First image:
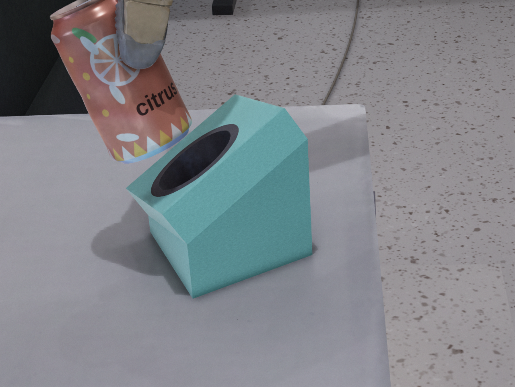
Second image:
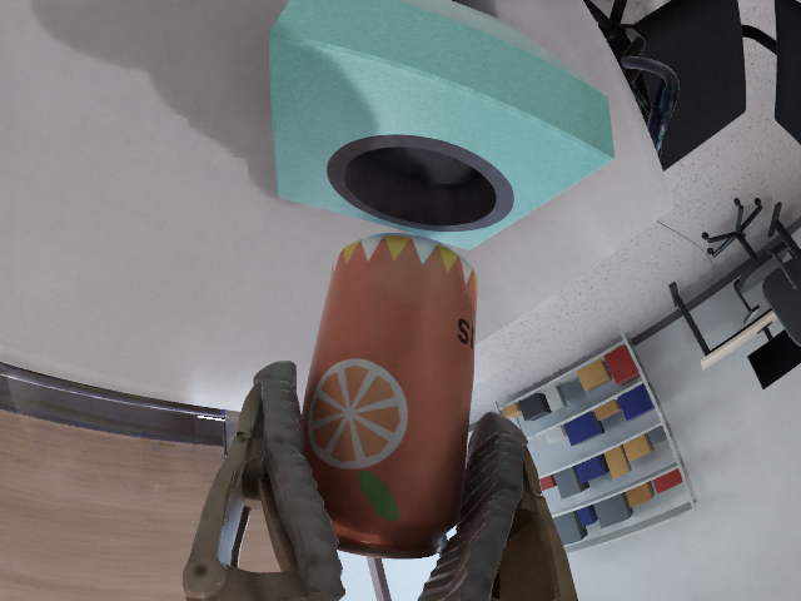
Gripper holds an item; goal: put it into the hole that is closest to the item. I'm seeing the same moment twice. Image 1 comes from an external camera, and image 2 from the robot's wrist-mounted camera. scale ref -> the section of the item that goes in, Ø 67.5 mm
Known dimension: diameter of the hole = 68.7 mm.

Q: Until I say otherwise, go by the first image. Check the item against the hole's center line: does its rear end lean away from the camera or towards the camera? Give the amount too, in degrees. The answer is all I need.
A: Away, 1°
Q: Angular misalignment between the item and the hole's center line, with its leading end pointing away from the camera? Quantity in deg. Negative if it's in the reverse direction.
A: -1
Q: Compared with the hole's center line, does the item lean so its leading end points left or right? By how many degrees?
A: Left, 13°
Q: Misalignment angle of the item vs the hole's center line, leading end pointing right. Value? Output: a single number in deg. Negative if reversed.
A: -13
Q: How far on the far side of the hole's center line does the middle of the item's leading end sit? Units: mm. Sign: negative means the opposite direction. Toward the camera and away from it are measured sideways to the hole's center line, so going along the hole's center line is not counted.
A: -6.9
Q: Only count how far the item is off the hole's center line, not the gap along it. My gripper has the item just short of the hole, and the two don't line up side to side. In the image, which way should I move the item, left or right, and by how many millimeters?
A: Right, 16.9 mm
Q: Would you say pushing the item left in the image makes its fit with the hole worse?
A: Yes
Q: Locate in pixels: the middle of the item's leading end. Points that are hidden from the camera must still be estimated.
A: [155, 146]
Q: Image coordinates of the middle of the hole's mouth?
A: [194, 159]
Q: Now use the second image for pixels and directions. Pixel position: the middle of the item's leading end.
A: [405, 265]
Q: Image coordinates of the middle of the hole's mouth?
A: [419, 192]
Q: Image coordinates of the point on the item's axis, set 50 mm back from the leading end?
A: [391, 370]
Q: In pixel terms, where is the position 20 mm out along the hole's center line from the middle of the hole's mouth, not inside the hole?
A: [410, 232]
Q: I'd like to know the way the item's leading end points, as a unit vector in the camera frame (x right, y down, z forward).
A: [0.13, -0.90, 0.41]
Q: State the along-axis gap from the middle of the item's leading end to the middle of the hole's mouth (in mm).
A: 29.4 mm
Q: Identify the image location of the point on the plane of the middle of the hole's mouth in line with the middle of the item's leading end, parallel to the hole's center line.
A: [417, 209]
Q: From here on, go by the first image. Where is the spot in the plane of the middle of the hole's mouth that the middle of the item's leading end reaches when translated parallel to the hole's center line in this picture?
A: [178, 175]
